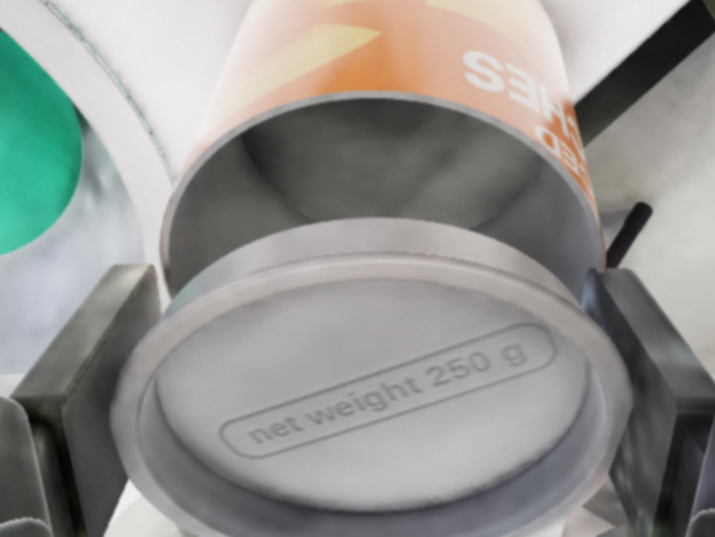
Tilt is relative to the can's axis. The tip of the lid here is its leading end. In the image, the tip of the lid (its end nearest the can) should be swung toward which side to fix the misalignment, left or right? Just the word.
right
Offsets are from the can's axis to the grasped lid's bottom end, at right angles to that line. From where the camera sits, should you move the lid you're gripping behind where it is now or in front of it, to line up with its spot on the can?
In front
